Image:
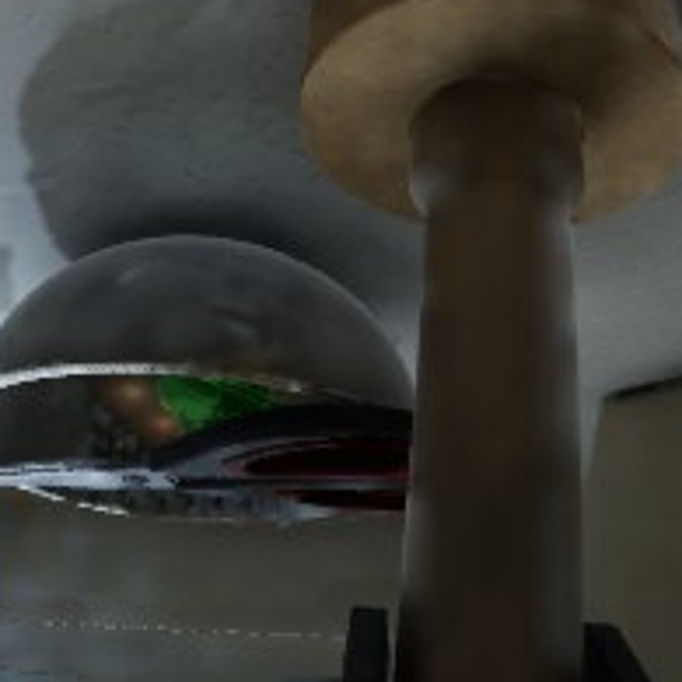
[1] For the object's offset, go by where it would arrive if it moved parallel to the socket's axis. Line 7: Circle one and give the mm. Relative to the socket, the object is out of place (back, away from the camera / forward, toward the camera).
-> Forward, toward the camera, 2.9 mm
